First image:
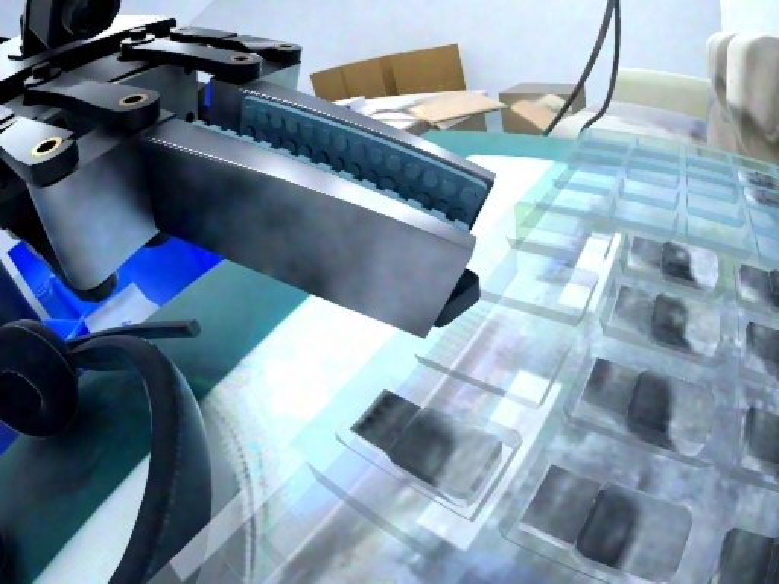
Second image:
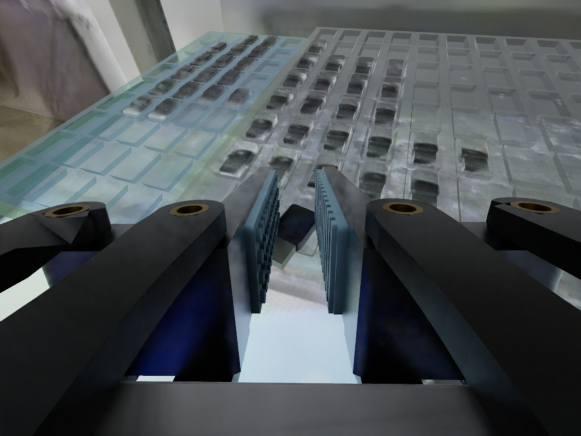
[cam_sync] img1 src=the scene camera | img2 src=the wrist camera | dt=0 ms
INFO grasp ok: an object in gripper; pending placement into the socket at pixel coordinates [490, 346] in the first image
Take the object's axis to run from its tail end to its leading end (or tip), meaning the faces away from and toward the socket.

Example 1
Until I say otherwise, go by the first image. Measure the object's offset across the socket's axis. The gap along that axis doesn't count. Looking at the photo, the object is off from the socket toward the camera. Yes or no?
No
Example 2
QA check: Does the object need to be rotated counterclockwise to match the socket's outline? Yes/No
Yes
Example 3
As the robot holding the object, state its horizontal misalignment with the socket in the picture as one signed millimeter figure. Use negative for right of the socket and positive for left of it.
+14.5 mm
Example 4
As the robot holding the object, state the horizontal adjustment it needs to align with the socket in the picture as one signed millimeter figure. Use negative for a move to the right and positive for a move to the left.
-14.5 mm
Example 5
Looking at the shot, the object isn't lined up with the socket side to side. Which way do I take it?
Right
